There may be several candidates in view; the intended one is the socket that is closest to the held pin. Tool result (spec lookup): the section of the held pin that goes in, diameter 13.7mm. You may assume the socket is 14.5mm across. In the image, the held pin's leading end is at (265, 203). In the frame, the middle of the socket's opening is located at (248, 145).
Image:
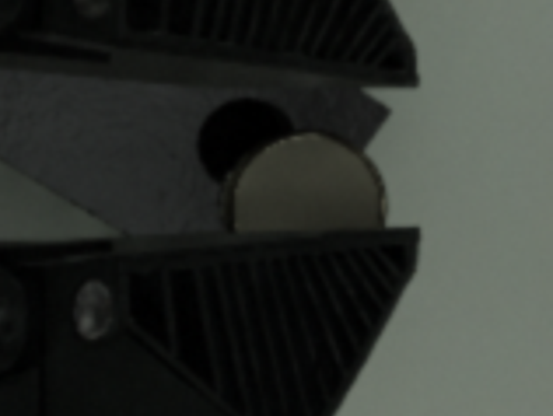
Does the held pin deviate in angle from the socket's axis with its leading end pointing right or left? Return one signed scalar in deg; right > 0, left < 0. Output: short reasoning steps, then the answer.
Leading end at (265, 203)
50 mm back along its center line: (296, 206)
If it were straight, that would be at (288, 229)
The difference has a component of 9.1 px right
At about 8.56 px/mm, that's 9.1 / 8.56 = 1.1 mm
Its back end leans asin(1.1 / 50) = 1° that way, so its leading end points left
So: -1
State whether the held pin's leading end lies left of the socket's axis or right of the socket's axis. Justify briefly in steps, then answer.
Leading end at (265, 203), socket at (248, 145)
Gap along the axis ≈ 2.6 mm
Pushed straight in, it lands at (264, 202)
Its miss has a component of 14.8 px right
Scale that way ≈ 6.95 px/mm
Offset = 14.8 / 6.95 = 2.1 mm
So: Right
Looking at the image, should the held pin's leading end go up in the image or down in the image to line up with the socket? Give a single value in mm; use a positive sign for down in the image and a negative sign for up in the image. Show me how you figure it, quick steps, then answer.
Leading end at (265, 203), socket at (248, 145)
Gap along the axis ≈ 2.6 mm
Pushed straight in, it lands at (264, 202)
Its miss has a component of 57.0 px down in the image
Scale that way ≈ 6.53 px/mm
Offset = 57.0 / 6.53 = 8.7 mm
So: -8.7
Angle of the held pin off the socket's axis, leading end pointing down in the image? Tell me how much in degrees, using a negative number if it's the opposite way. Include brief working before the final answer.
Leading end at (265, 203)
50 mm back along its center line: (296, 206)
If it were straight, that would be at (288, 229)
The difference has a component of 23.4 px up in the image
At about 8.09 px/mm, that's 23.4 / 8.09 = 2.9 mm
Its back end leans asin(2.9 / 50) = 3° that way, so its leading end points down in the image
So: 3
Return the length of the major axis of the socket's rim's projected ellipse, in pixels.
101 px
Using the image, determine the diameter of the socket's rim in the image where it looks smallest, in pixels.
94 px
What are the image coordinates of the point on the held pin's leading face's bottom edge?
(266, 248)
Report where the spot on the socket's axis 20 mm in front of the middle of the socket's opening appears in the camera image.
(255, 150)
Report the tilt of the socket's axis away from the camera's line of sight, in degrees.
3 deg
